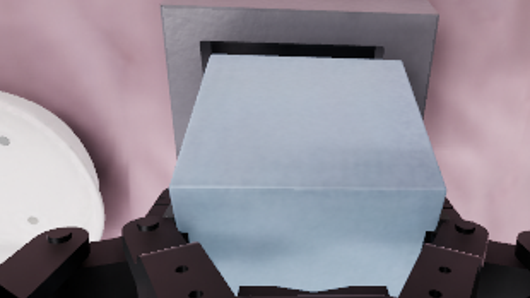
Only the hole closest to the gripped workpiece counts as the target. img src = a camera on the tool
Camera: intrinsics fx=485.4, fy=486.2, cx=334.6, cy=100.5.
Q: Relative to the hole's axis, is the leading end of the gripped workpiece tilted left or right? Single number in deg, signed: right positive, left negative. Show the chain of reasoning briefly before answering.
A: Leading end at (304, 133)
50 mm back along its center line: (305, 228)
If it were straight, that would be at (304, 213)
The difference has a component of 1.4 px right
At about 3.12 px/mm, that's 1.4 / 3.12 = 0.4 mm
Its rear end leans asin(0.4 / 50) = 0° that way
=> 0
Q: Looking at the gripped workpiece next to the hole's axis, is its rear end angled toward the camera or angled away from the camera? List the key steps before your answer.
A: Leading end at (304, 133)
50 mm back along its center line: (305, 228)
If it were straight, that would be at (304, 213)
The difference has a component of 15.7 px away from the camera
At about 2.44 px/mm, that's 15.7 / 2.44 = 6.4 mm
Its rear end leans asin(6.4 / 50) = 7° that way, so its leading end points toward the camera
=> Away
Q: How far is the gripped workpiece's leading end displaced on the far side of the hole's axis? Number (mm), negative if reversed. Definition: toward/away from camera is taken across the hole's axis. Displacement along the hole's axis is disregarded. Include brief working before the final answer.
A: Leading end at (304, 133), hole at (291, 125)
Gap along the axis ≈ 6.3 mm
Pushed straight in, it lands at (304, 125)
Its miss has a component of 0.2 px away from the camera
Scale that way ≈ 2.08 px/mm
Offset = 0.2 / 2.08 = 0.1 mm
=> 0.1
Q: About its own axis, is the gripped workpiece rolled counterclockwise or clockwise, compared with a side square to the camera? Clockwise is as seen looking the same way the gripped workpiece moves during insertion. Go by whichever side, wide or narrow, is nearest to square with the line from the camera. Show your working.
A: Across its leading end, its midline runs from (217, 131) to (389, 134)
Square to the camera, that would run from (217, 134) to (389, 131)
So it's rolled about 3° clockwise
=> Clockwise
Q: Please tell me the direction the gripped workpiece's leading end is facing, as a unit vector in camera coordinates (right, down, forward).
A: [-0.06, -0.56, 0.83]
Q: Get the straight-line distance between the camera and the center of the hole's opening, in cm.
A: 20.5 cm
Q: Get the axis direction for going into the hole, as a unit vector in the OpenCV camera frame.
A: [-0.06, -0.45, 0.89]
